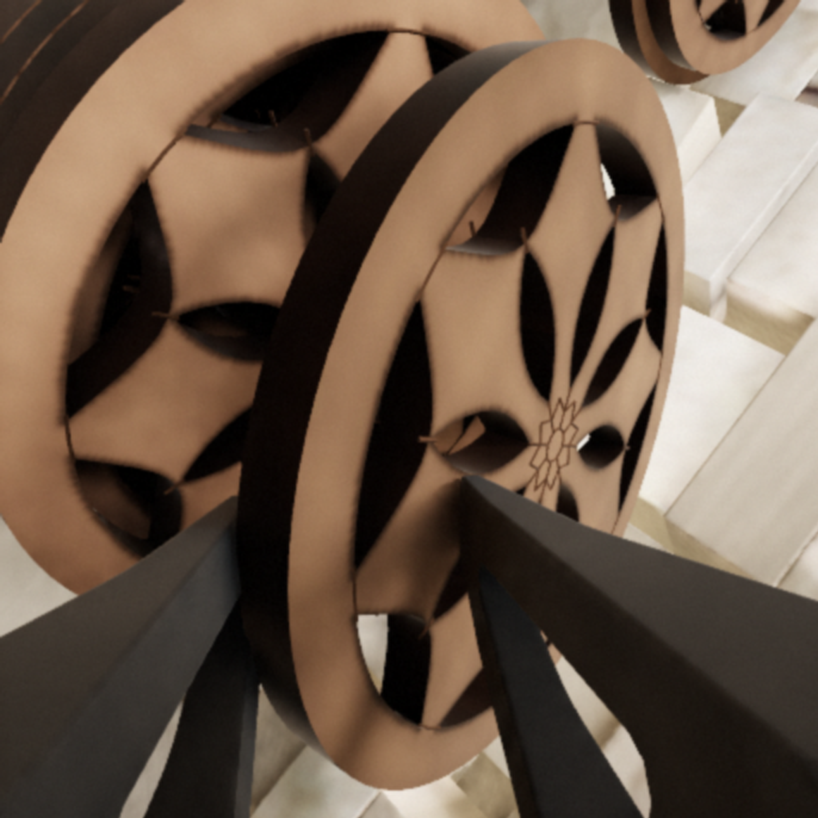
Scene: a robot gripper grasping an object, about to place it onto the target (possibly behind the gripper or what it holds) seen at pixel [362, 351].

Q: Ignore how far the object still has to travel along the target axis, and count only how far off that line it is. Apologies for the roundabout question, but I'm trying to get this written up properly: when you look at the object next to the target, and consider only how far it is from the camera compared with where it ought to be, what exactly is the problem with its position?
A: It's too far from the camera
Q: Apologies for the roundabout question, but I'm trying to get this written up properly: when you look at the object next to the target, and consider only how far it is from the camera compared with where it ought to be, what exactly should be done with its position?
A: Move it closer to the camera
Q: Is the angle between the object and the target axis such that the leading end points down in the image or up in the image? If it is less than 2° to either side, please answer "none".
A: Down
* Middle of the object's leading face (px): [511, 432]
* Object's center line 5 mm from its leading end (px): [533, 438]
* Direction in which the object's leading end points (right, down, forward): [-0.81, -0.27, 0.53]
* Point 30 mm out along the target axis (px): [469, 428]
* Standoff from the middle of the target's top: 30.0 mm
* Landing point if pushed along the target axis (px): [410, 362]
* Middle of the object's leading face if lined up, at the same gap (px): [469, 428]
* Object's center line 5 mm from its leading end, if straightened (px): [530, 445]
